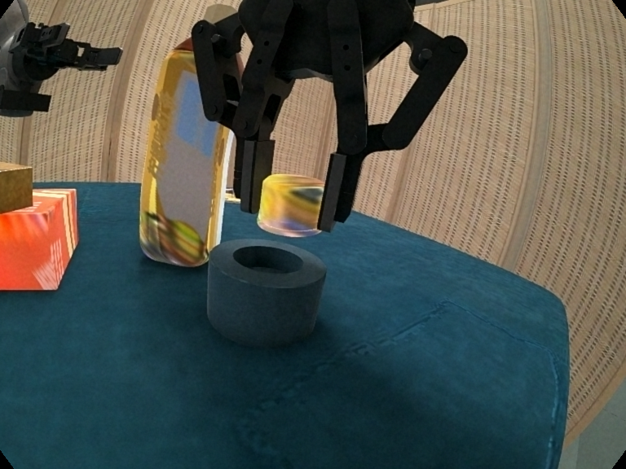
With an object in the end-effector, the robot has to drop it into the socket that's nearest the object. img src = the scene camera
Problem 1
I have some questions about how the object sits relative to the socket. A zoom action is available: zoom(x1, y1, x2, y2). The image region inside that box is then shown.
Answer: zoom(170, 120, 360, 310)
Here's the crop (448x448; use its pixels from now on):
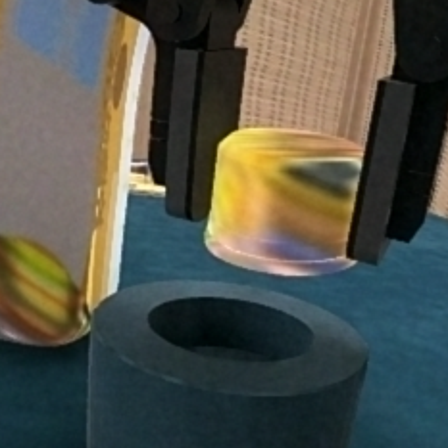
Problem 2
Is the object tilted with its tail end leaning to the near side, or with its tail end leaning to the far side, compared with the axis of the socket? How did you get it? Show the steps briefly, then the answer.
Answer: If it were straight, the object would be seen about 77° from end-on
It's seen about 68° from end-on
Its tail end leans 77 - 68 = 9° to the near side, so its lower end points to the far side
So: Near side
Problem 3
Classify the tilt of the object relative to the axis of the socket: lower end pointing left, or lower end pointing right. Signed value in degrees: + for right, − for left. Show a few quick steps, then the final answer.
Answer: Lower end at (282, 244)
20 mm back along its center line: (293, 159)
If it were straight, that would be at (298, 157)
The difference has a component of 4.5 px left
At about 4.62 px/mm, that's 4.5 / 4.62 = 1.0 mm
Its tail end leans asin(1.0 / 20) = 3° that way, so its lower end points right
So: 3
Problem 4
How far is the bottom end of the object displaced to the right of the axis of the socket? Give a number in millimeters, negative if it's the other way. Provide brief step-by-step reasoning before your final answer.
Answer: Lower end at (282, 244), socket at (231, 325)
Gap along the axis ≈ 21.4 mm
Pushed straight in, it lands at (268, 331)
Its miss has a component of 36.7 px right
Scale that way ≈ 4.25 px/mm
Offset = 36.7 / 4.25 = 8.6 mm
So: 8.6
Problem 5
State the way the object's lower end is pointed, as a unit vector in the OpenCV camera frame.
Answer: [-0.15, 0.90, 0.40]
